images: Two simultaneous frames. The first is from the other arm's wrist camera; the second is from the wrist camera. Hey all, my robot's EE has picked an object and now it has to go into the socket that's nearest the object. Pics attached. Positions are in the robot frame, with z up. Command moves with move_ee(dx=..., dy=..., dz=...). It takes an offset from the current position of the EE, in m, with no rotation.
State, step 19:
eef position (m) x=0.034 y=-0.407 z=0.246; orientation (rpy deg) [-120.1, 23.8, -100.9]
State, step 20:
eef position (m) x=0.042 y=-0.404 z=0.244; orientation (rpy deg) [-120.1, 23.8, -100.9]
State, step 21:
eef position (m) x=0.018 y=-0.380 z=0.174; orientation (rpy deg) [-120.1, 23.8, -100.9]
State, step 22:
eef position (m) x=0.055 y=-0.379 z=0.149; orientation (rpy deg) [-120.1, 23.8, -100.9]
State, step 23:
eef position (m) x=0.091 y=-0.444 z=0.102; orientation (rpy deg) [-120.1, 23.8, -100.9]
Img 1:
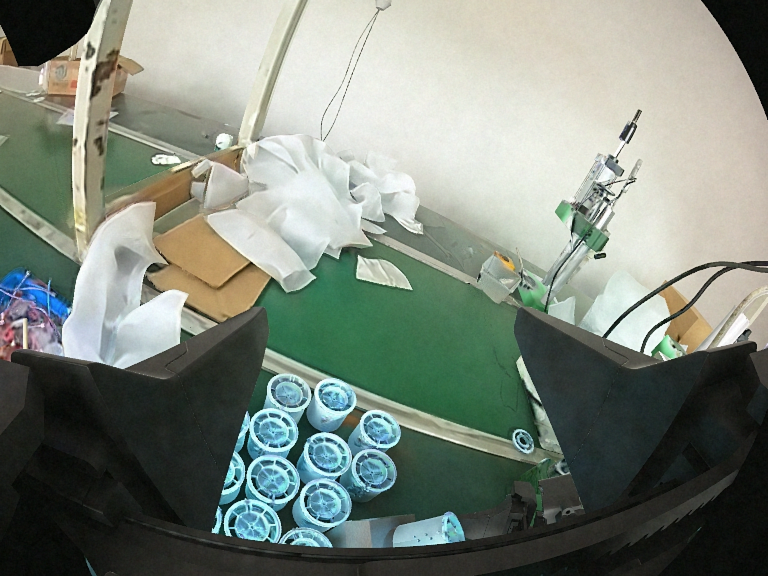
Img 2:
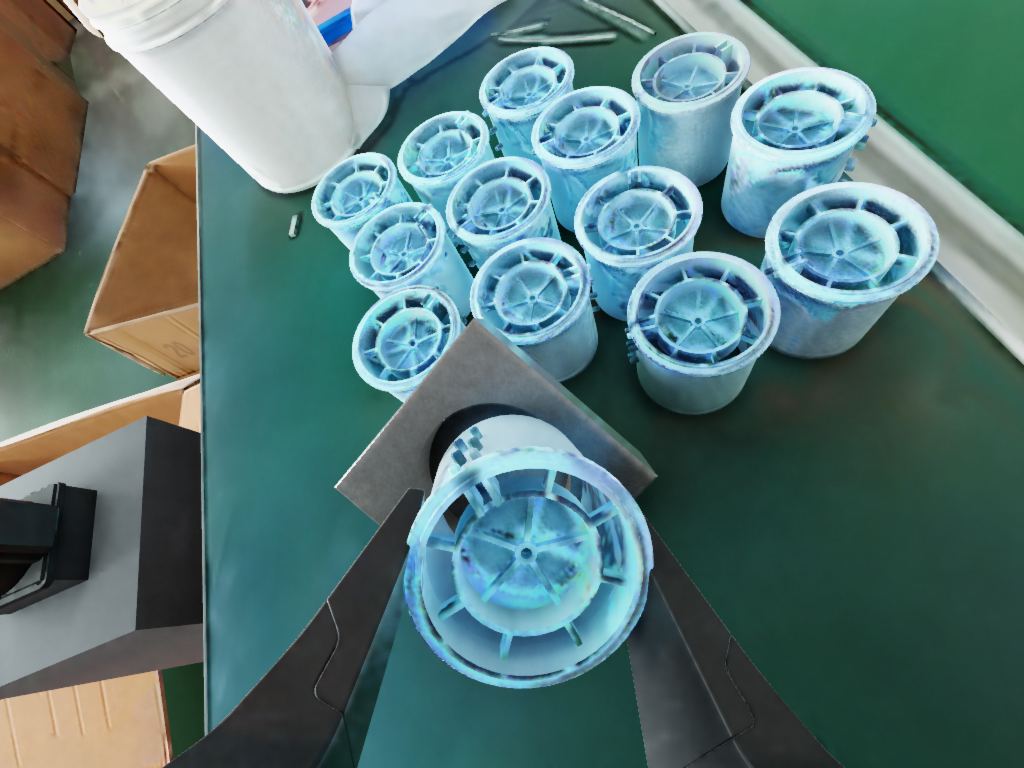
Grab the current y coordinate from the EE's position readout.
-0.444
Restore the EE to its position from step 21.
move_ee(dx=-0.073, dy=0.064, dz=0.072)
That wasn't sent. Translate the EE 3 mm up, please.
move_ee(dx=0.000, dy=0.000, dz=0.003)
